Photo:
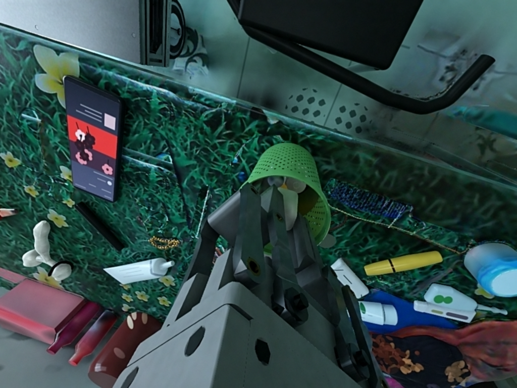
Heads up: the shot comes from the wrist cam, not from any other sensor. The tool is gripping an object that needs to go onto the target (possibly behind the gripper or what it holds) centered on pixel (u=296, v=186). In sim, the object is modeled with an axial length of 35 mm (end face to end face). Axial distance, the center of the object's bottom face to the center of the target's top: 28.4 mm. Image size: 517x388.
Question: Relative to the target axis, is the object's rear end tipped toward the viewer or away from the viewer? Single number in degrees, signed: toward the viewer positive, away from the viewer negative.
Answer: -1
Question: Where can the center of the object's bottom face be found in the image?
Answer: [284, 198]
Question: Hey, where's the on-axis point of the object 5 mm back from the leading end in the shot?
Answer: [284, 201]
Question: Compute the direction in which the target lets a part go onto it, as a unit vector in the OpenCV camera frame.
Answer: [0.17, -0.46, 0.87]
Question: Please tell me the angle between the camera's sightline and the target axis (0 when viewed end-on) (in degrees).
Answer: 26°
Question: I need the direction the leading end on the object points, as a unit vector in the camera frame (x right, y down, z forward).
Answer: [0.19, -0.47, 0.86]
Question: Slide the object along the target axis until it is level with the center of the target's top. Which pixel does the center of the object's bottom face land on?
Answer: [286, 185]
